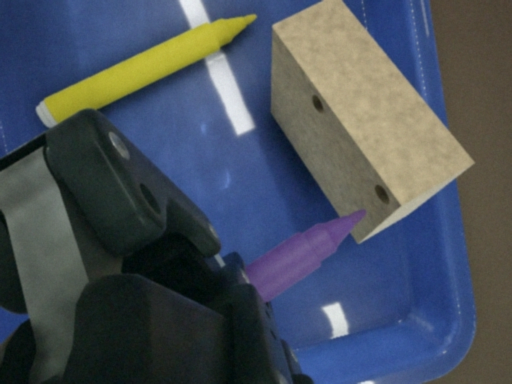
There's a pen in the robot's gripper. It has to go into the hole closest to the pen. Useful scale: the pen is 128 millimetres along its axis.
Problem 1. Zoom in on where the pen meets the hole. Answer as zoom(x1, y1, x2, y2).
zoom(290, 140, 420, 270)
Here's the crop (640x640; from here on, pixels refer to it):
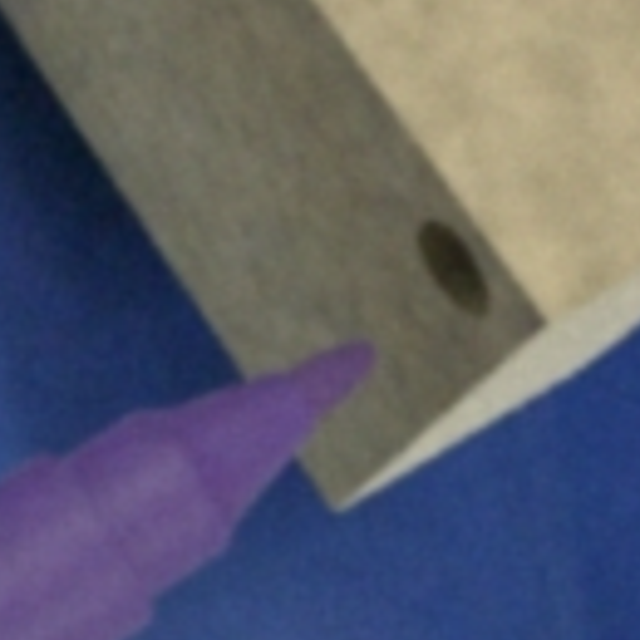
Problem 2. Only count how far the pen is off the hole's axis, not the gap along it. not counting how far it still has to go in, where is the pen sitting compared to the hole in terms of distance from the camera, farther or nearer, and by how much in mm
farther, 8.7 mm
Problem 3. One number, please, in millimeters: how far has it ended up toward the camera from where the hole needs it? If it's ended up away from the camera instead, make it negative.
-8.7 mm
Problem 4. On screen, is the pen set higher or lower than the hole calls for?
lower
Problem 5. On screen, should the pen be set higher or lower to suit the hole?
higher
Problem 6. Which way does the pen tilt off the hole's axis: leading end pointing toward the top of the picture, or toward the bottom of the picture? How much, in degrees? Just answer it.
3° up
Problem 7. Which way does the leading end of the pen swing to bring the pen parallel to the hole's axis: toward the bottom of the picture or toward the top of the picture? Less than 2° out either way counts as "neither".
down
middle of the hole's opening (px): (453, 268)
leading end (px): (374, 346)
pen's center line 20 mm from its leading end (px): (172, 480)
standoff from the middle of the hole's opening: 0.0055 m
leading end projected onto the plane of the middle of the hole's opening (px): (430, 313)
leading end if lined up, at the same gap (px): (394, 302)
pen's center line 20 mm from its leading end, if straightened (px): (164, 467)
